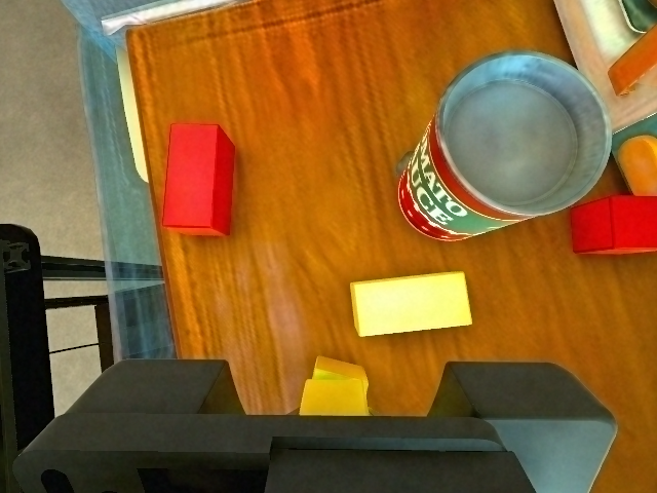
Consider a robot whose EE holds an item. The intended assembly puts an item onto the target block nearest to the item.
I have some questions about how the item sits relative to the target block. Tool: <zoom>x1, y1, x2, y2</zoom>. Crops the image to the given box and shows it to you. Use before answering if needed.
<zoom>280, 330, 400, 450</zoom>
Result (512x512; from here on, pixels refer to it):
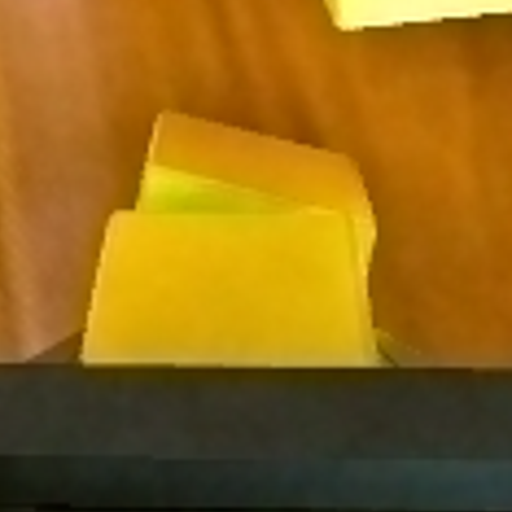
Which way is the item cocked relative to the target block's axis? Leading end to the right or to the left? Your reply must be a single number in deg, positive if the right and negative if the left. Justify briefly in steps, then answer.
Leading end at (233, 329)
10 mm back along its center line: (233, 386)
If it were straight, that would be at (233, 366)
The difference has a component of 0.0 px to the right
At about 9.09 px/mm, that's 0.0 / 9.09 = 0.0 mm
Its back end leans asin(0.0 / 10) = 0° that way
Answer: 0
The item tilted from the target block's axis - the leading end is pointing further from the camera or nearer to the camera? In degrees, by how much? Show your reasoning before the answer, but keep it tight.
If it were straight, the item would be seen about 21° from end-on
It's seen about 34° from end-on
Its back end leans 34 - 21 = 13° further from the camera, so its leading end points nearer to the camera
Answer: 13° nearer
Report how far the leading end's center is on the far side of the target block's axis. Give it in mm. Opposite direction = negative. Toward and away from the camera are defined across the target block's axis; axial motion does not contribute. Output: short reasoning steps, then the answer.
Leading end at (233, 329), target block at (235, 314)
Gap along the axis ≈ 5.1 mm
Pushed straight on, it lands at (233, 312)
Its miss has a component of 1.7 px nearer to the camera
Scale that way ≈ 8.65 px/mm
Offset = 1.7 / 8.65 = 0.2 mm
Answer: -0.2
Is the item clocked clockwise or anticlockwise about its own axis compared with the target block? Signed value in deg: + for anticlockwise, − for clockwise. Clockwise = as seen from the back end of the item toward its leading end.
14
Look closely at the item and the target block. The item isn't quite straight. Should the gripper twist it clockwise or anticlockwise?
clockwise
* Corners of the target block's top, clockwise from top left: (145, 162), (381, 221), (328, 470), (88, 408)
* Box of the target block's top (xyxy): [88, 162, 381, 470]
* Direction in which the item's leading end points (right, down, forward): [0.02, -0.11, 0.99]
